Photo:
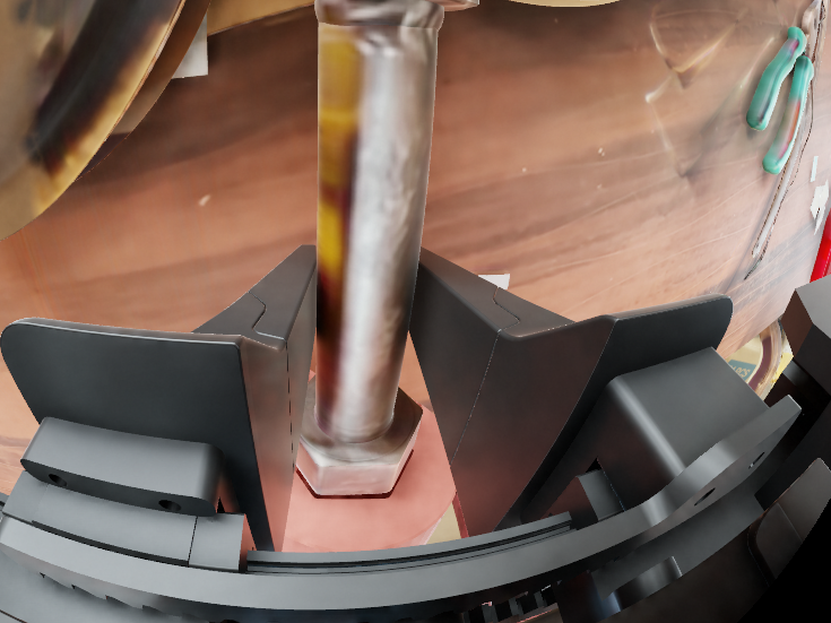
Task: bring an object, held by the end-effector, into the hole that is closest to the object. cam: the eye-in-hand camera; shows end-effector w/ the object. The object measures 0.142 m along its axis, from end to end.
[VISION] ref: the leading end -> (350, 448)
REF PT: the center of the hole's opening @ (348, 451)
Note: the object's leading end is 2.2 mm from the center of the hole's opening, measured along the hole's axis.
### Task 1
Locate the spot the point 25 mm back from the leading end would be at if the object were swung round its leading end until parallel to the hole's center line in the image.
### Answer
(360, 396)
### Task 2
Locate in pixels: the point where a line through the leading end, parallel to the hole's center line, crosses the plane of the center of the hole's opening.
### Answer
(349, 452)
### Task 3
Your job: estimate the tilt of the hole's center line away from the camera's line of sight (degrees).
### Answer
39
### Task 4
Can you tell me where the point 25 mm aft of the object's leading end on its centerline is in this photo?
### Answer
(355, 400)
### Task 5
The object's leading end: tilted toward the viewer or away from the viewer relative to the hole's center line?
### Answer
Away
